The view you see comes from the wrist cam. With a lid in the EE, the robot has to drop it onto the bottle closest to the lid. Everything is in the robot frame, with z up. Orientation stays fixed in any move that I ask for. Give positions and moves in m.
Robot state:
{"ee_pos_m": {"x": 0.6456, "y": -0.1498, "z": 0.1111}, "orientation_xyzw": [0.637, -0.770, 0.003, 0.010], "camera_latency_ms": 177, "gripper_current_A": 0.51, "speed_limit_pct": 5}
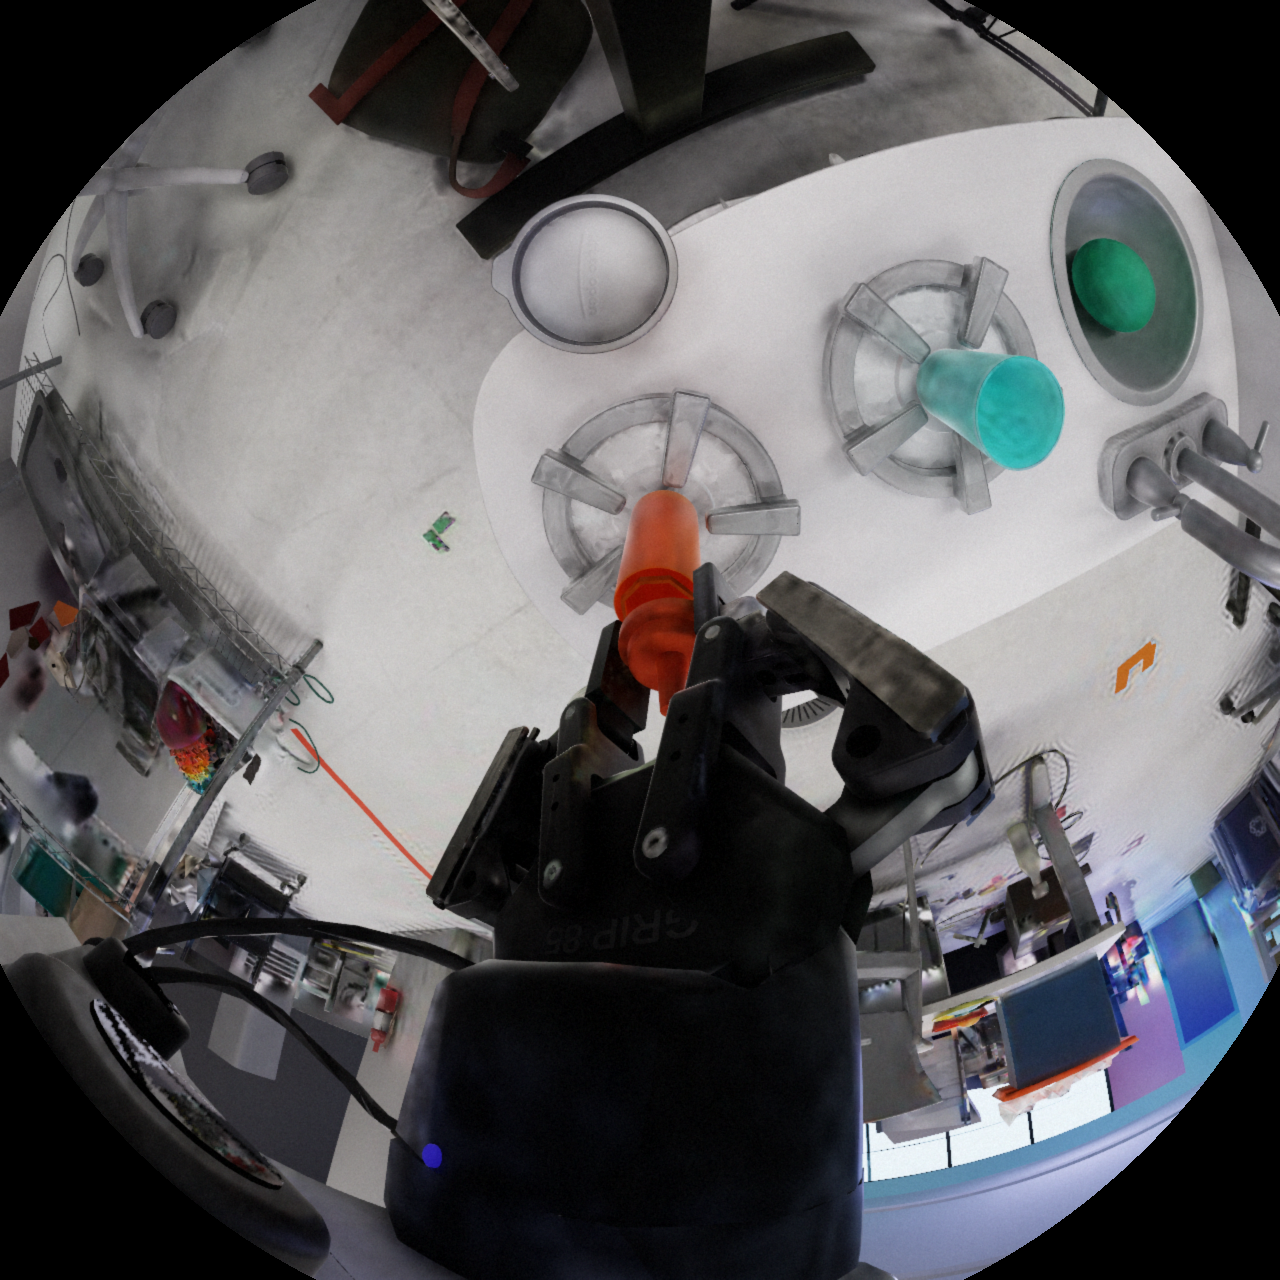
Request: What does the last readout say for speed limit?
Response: 5%

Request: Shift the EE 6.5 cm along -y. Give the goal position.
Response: {"x": 0.6456, "y": -0.2148, "z": 0.1111}
